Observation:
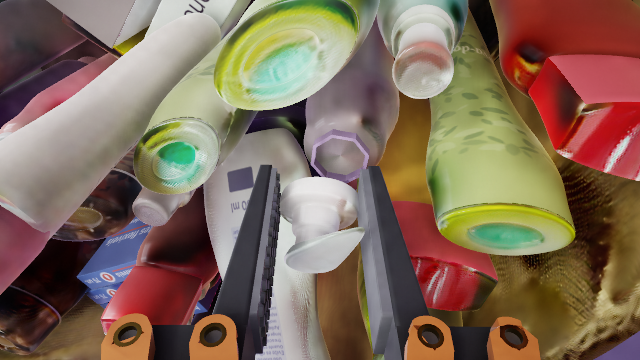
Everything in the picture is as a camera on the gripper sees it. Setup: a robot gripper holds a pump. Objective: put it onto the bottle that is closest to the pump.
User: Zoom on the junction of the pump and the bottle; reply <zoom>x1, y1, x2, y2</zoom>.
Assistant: <zoom>210, 100, 420, 310</zoom>
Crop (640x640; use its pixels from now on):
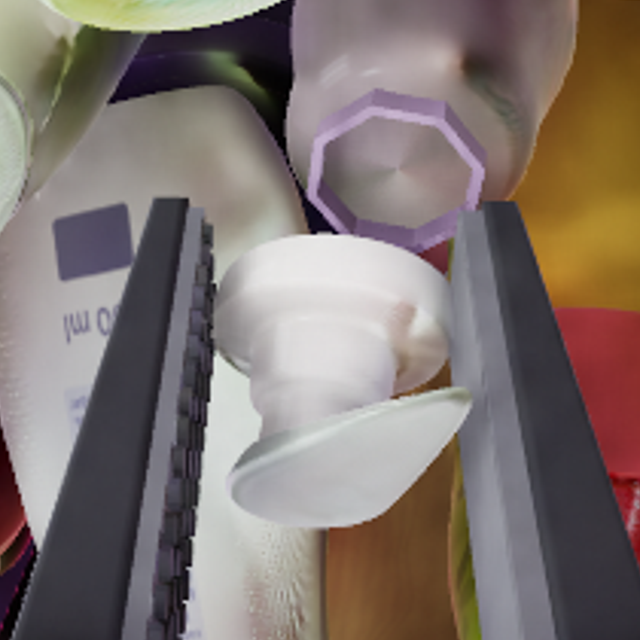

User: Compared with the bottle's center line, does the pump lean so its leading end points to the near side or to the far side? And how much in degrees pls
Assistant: 16° to the near side

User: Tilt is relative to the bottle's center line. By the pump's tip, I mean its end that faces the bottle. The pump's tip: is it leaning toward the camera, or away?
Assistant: toward

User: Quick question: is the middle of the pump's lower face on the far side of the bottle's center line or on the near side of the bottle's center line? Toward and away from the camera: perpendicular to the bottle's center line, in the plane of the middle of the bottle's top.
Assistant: Far side

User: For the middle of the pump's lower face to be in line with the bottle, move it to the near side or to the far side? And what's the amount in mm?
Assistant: 3.5 mm to the near side

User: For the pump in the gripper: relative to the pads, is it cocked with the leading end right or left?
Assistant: Right

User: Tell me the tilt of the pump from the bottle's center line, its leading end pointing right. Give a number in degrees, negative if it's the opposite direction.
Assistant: -6

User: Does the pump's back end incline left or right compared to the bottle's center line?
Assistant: Right
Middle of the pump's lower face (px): [338, 297]
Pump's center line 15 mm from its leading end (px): [329, 399]
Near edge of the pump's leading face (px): [353, 229]
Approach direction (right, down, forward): [0.14, -0.61, 0.78]
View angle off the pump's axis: 57°
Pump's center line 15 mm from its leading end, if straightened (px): [321, 377]
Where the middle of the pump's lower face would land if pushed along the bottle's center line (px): [359, 196]
